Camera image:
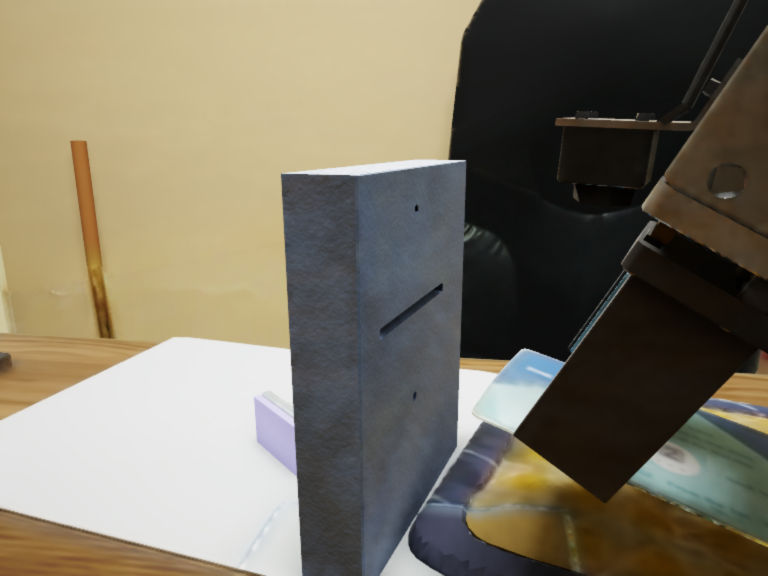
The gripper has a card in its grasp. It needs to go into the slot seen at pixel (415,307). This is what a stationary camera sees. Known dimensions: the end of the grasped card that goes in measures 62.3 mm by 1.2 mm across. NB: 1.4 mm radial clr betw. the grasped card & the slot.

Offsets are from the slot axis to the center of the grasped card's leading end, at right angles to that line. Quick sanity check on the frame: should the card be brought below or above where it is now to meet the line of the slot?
Above

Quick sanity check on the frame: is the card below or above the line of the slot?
Below

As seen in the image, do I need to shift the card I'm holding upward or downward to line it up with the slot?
upward

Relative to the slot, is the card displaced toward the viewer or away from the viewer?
Away from the viewer

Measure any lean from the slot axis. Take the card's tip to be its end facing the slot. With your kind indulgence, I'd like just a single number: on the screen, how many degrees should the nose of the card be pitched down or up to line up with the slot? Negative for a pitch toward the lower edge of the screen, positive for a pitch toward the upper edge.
-12°
